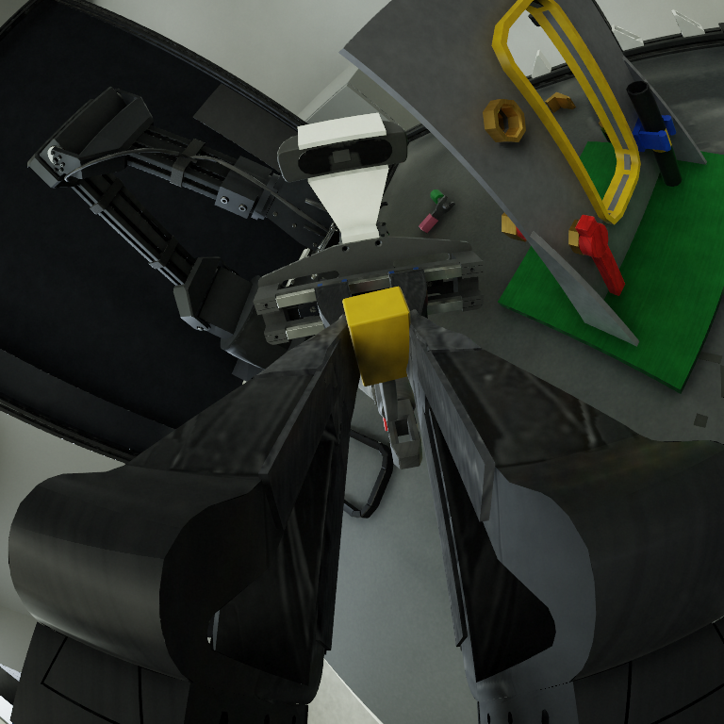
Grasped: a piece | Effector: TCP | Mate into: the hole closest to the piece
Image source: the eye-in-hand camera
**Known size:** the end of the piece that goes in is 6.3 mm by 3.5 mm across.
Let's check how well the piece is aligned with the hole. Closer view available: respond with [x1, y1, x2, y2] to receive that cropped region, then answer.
[300, 310, 480, 490]
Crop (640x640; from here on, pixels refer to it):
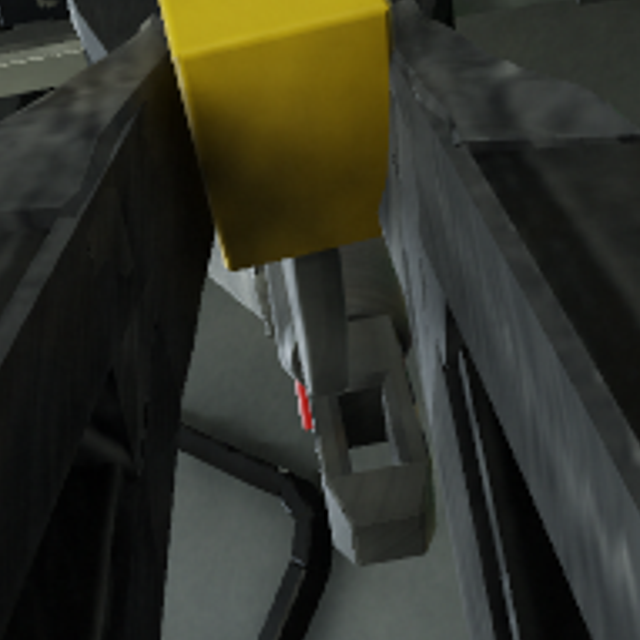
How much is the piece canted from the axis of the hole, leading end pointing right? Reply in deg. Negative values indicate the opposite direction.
-1
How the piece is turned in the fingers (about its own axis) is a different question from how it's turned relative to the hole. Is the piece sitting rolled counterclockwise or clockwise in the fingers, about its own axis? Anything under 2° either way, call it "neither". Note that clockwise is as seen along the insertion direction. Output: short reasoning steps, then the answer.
Across its leading end, its midline runs from [305, 380] to [346, 370]
Square in the fingers, that would run from [305, 377] to [346, 374]
So it's rolled about 11° counterclockwise
Final answer: counterclockwise
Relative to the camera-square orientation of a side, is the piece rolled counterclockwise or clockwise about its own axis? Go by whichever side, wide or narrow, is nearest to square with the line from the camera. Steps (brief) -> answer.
Across its leading end, its midline runs from [305, 380] to [346, 370]
Square to the camera, that would run from [305, 378] to [346, 372]
So it's rolled about 6° counterclockwise
Final answer: counterclockwise
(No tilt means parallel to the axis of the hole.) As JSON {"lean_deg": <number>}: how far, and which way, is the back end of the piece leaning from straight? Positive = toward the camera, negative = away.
{"lean_deg": 20}
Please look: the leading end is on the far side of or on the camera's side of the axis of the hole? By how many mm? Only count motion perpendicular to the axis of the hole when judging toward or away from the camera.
far side, 2.6 mm
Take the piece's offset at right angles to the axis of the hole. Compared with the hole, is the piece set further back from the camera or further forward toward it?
Further back
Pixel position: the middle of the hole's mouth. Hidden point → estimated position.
[366, 421]
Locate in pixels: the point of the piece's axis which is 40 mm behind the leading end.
[281, 72]
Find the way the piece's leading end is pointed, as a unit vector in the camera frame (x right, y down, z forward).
[0.13, 0.57, 0.81]
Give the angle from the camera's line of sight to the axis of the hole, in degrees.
44°
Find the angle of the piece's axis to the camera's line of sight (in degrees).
27°
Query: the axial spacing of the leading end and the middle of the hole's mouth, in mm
3.5 mm
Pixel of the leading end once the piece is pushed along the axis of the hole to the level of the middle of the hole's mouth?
[330, 404]
